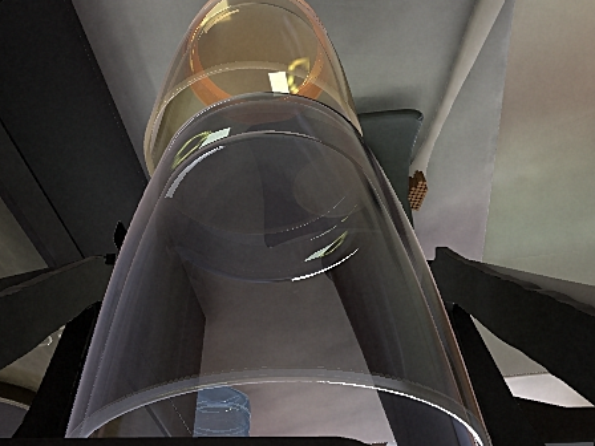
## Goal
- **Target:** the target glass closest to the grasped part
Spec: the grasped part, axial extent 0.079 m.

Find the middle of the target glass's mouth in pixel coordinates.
[254, 160]
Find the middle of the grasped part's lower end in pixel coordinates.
[267, 179]
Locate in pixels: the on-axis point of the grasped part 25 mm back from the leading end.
[269, 242]
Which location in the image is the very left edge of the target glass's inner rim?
[149, 159]
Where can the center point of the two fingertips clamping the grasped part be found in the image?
[272, 276]
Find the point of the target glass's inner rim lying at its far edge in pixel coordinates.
[254, 231]
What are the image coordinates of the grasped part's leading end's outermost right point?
[370, 179]
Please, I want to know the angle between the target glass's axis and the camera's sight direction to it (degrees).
39
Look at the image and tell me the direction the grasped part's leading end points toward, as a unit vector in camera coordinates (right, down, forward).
[-0.03, -0.59, 0.81]
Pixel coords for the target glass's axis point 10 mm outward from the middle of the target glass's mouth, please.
[253, 180]
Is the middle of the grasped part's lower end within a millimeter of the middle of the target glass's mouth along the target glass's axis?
no
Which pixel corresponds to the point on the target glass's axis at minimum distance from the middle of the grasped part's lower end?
[253, 190]
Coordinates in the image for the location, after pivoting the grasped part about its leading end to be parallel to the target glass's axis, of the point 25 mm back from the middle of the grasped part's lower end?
[267, 244]
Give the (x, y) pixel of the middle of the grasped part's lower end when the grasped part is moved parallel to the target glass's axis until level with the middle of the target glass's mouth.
[267, 149]
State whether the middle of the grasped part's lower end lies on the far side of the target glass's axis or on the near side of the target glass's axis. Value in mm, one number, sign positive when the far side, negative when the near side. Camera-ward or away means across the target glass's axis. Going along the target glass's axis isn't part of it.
-4.6
